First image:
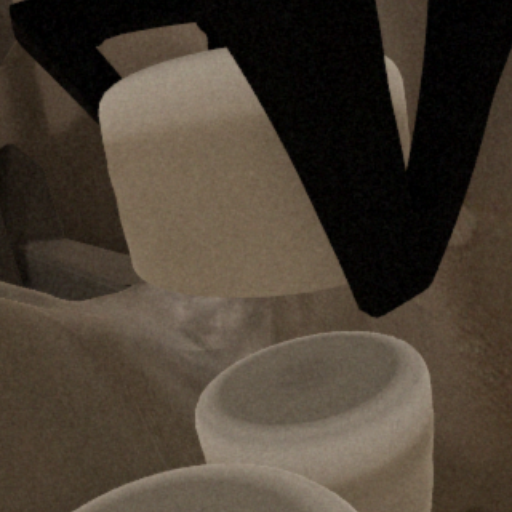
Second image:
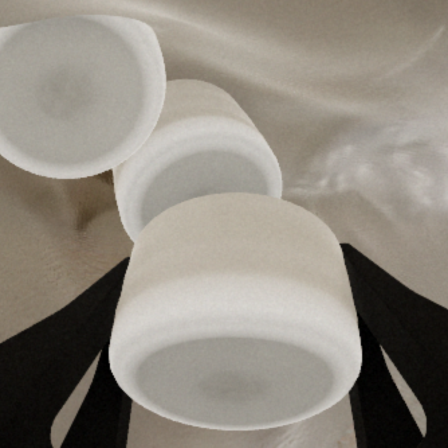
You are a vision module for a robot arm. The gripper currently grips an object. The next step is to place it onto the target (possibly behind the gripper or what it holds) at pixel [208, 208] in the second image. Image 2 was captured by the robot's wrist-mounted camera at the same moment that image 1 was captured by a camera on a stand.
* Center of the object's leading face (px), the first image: [268, 232]
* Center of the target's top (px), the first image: [305, 370]
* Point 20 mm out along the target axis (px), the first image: [283, 280]
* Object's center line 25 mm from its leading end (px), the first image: [251, 103]
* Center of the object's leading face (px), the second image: [236, 277]
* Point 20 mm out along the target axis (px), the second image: [227, 252]
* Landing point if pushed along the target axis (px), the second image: [205, 207]
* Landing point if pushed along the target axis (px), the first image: [304, 372]

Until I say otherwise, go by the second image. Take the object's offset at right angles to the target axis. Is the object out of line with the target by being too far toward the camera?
Yes

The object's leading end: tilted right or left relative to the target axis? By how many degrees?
Right, 18°

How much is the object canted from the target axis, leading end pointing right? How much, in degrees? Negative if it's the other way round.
18

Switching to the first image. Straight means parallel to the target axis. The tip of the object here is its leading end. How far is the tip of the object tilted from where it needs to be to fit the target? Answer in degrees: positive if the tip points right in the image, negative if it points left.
-9°

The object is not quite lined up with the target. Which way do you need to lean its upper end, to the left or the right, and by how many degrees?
To the left, 9°
